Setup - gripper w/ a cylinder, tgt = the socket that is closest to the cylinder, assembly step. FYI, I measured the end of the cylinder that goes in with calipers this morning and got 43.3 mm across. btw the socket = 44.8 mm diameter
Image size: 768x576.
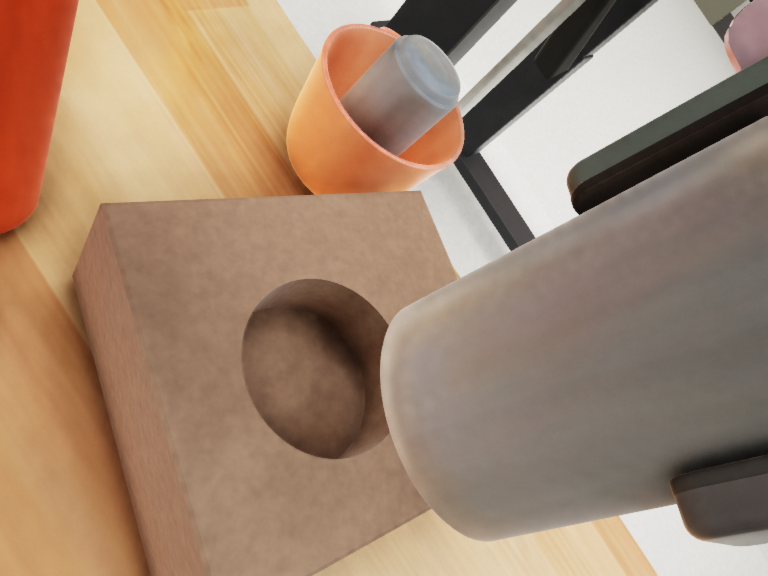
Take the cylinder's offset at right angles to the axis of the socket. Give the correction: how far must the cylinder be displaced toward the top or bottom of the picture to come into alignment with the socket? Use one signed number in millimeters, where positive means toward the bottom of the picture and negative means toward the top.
-20.5 mm

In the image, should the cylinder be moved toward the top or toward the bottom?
Top

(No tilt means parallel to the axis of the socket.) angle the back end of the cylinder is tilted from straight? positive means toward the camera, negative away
-15°

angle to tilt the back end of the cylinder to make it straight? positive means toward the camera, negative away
+15°
